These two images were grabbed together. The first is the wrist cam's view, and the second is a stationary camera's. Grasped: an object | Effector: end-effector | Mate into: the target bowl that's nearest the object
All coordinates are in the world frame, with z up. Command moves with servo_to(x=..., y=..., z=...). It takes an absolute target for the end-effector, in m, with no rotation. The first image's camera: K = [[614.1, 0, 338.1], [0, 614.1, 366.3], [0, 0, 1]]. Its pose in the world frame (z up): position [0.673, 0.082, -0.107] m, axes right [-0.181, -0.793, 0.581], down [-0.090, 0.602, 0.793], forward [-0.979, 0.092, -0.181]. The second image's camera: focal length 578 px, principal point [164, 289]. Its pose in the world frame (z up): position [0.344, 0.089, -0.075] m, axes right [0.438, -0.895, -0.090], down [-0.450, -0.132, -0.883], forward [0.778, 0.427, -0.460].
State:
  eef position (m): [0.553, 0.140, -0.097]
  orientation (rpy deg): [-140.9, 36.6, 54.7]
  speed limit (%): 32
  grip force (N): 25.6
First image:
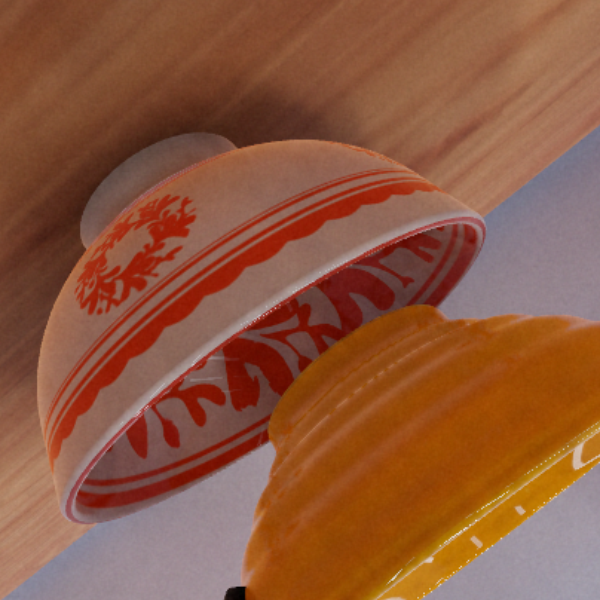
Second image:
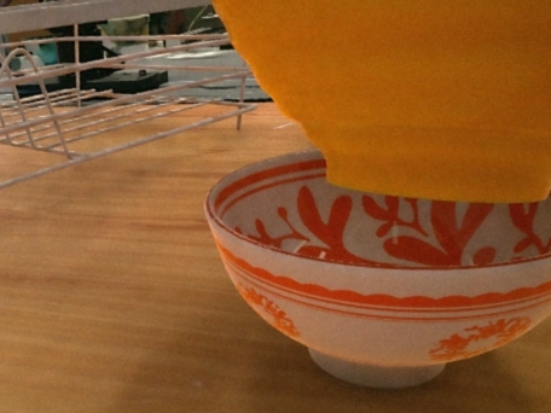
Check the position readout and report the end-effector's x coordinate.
0.553 m
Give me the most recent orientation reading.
[-140.9, 36.6, 54.7]
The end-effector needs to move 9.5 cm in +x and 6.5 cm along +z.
servo_to(x=0.648, y=0.140, z=-0.032)
